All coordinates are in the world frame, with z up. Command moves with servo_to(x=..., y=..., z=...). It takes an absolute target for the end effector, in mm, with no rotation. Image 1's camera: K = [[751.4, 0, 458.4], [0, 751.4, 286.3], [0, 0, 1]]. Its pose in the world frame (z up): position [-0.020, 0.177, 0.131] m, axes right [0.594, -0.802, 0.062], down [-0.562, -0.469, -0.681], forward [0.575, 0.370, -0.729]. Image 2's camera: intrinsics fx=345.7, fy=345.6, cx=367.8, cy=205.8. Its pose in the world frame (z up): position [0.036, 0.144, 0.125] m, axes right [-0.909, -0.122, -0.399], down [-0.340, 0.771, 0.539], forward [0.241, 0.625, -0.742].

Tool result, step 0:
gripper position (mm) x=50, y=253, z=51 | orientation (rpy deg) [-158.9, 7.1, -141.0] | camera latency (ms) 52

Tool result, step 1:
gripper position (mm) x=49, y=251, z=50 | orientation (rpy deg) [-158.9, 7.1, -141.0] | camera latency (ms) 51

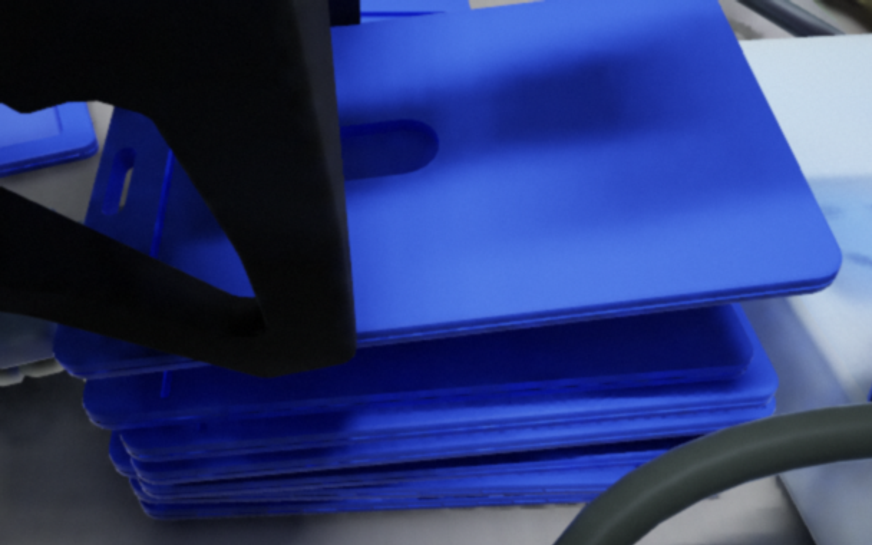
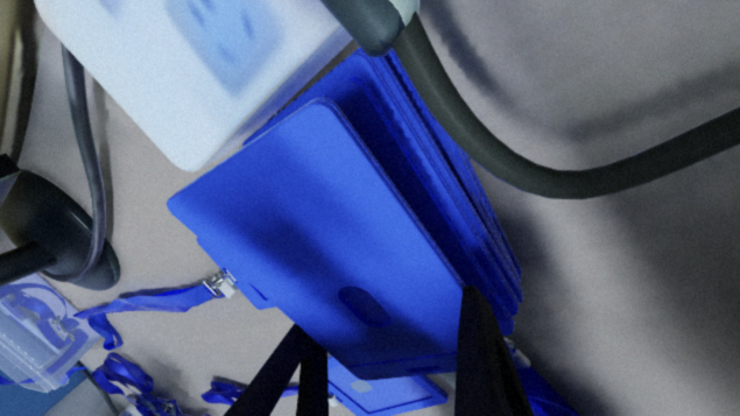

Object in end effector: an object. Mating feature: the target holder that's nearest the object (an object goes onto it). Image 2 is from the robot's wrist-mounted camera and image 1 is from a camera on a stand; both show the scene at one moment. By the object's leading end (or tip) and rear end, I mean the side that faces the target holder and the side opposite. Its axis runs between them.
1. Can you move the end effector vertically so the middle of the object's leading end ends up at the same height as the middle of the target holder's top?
servo_to(x=49, y=251, z=29)

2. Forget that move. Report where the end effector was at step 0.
x=50, y=253, z=51
